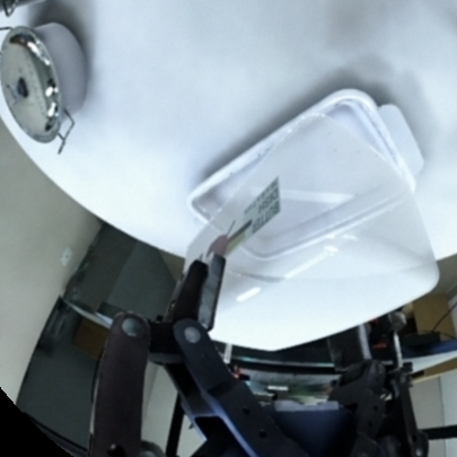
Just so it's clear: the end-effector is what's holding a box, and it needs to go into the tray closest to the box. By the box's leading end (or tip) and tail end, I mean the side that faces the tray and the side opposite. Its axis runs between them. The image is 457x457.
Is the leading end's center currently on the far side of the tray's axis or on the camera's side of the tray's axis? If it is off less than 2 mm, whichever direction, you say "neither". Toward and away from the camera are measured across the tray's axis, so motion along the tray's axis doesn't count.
neither
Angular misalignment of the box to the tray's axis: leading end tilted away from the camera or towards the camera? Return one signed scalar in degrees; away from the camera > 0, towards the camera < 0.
-1
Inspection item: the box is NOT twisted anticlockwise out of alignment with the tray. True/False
False
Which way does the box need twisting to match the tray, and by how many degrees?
Clockwise, 14°
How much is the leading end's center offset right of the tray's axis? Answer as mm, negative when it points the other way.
-4.4
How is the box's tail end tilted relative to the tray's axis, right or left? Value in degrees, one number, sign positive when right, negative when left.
+4
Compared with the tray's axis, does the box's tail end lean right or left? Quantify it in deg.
4° right
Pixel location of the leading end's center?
(287, 228)
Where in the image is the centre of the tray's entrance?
(295, 201)
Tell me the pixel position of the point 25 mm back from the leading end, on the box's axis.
(287, 262)
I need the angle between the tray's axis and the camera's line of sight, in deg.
44
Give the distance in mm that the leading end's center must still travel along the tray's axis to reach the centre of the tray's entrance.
24.8 mm
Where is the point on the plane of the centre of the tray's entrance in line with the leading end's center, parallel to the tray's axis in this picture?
(289, 201)
